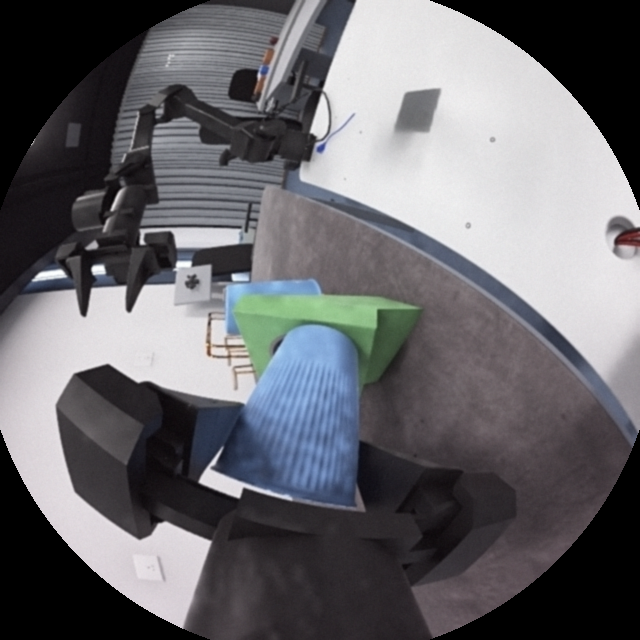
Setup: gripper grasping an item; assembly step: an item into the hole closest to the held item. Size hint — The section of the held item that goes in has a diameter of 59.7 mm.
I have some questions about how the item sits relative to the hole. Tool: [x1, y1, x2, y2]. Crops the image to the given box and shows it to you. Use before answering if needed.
[210, 200, 560, 550]
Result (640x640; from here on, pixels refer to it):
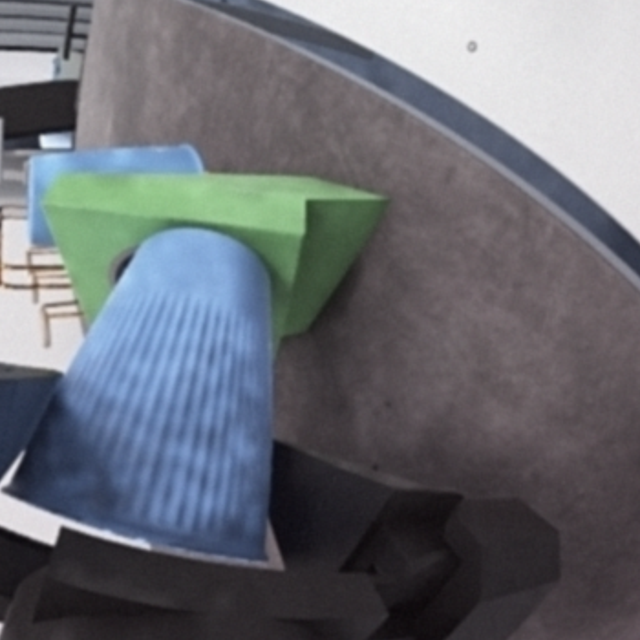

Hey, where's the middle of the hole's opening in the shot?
[180, 295]

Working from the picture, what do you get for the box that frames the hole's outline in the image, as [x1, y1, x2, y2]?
[115, 248, 247, 331]

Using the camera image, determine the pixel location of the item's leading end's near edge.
[215, 229]

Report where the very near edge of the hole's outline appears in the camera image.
[190, 252]

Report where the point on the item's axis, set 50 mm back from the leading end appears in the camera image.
[173, 382]

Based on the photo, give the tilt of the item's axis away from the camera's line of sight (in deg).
53°

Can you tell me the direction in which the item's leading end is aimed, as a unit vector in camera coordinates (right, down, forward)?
[0.20, -0.69, 0.70]

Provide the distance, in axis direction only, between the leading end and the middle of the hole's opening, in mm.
2.2 mm

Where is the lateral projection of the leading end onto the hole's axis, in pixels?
[179, 298]

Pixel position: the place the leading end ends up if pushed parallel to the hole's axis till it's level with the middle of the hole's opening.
[202, 270]

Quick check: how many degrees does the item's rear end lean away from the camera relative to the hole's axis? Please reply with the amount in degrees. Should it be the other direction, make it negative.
0

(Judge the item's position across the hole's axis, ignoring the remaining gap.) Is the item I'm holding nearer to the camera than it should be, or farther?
It's nearer than it should be.

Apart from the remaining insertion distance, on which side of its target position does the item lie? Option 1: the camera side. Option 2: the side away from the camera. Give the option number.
1

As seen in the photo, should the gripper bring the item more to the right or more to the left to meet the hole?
It should bring it more to the left.

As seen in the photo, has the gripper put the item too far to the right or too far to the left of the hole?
It has put it too far to the right.
